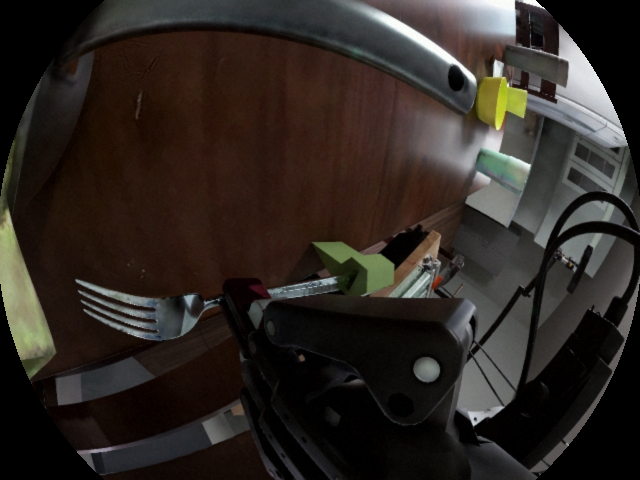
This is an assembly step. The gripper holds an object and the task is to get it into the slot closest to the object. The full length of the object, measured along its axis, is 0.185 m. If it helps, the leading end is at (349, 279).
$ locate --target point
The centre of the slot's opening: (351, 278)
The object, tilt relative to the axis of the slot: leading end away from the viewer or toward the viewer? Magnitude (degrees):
5° away
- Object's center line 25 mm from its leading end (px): (330, 283)
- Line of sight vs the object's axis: 36°
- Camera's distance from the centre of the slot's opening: 18.9 cm
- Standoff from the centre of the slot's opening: 1.2 mm
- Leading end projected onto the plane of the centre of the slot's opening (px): (350, 279)
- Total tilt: 5°
